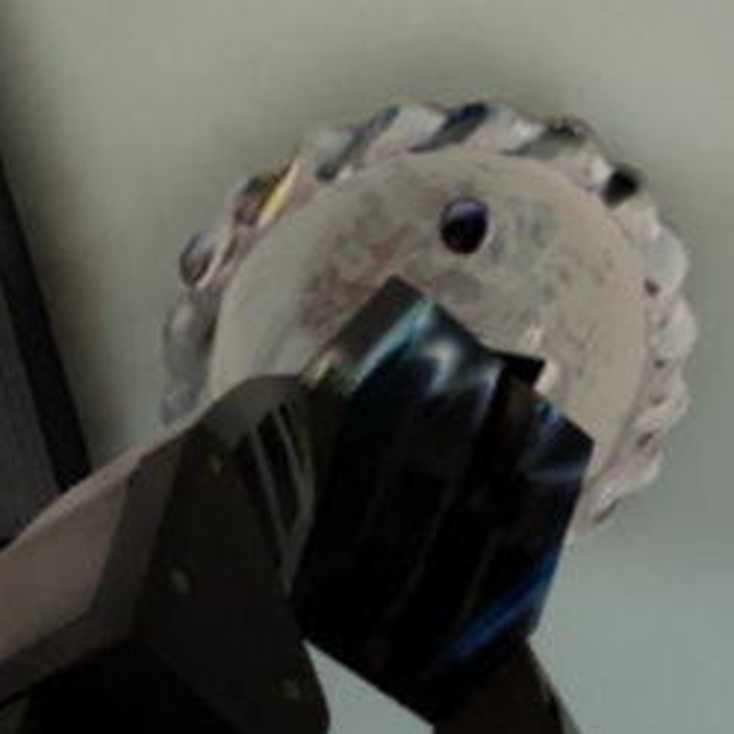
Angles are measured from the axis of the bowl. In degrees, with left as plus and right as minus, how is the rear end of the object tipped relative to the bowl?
-14°
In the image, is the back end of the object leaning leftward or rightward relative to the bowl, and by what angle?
Rightward, 14°
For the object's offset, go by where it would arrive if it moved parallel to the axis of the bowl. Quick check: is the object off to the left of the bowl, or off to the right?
It's off to the left.
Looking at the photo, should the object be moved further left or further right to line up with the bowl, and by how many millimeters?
Further right, 11.0 mm
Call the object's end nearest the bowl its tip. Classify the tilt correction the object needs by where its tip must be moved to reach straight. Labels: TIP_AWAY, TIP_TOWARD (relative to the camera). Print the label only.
TIP_TOWARD
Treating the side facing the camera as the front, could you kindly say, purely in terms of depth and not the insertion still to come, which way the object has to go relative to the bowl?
Toward the front
